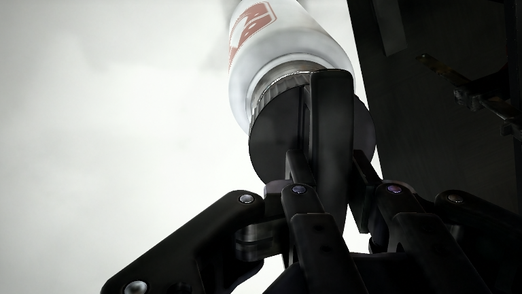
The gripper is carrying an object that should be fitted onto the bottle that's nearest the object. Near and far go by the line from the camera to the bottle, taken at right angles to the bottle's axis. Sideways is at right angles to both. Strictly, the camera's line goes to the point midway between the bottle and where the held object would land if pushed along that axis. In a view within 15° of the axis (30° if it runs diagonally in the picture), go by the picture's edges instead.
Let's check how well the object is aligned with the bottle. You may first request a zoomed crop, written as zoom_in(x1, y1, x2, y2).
zoom_in(180, 20, 430, 270)
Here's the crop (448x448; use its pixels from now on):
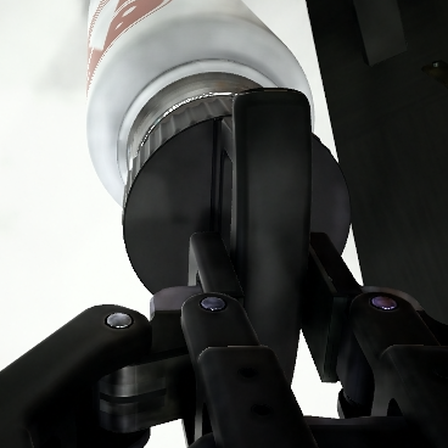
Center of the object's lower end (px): [226, 199]
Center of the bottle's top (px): [215, 171]
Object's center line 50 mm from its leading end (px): [254, 269]
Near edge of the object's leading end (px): [191, 105]
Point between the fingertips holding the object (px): [256, 266]
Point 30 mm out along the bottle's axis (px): [231, 212]
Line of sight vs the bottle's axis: 27.1°
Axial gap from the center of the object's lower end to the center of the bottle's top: 15.3 mm
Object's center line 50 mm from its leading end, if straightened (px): [259, 288]
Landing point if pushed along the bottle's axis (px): [219, 179]

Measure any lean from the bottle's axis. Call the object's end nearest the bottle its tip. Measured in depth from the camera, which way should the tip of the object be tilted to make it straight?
Toward the camera

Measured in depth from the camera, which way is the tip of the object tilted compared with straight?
Away from the camera

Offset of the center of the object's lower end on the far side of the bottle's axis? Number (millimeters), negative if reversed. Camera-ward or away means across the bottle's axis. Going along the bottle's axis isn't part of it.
3.6

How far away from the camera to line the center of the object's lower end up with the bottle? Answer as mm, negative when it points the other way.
-3.6
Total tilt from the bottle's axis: 6.8°
